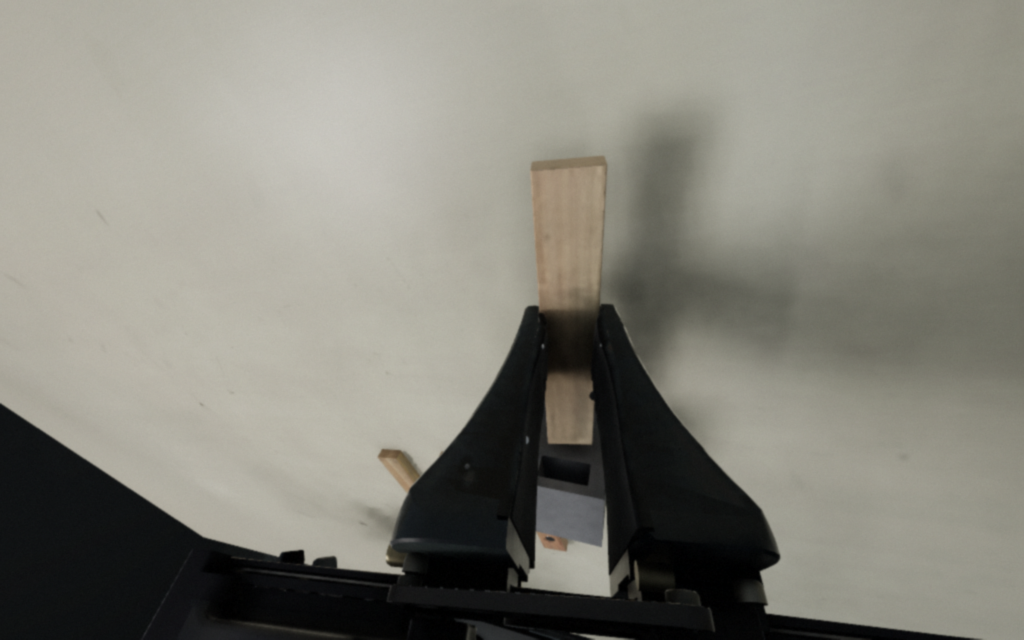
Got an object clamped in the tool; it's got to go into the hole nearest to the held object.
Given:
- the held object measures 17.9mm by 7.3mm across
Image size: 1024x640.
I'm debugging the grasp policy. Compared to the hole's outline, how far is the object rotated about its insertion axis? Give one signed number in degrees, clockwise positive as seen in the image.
-11°
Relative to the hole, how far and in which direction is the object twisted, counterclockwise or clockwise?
It's twisted 11° counterclockwise.
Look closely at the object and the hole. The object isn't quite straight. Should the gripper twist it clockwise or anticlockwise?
clockwise
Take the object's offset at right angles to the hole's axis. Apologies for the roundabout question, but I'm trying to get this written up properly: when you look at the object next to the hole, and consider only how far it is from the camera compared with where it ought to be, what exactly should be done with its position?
Move it closer to the camera
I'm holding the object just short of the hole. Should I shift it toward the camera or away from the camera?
I should shift it toward the camera.
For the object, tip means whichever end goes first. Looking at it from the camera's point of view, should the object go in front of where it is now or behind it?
front
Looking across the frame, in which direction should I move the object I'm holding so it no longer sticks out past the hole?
To the left.
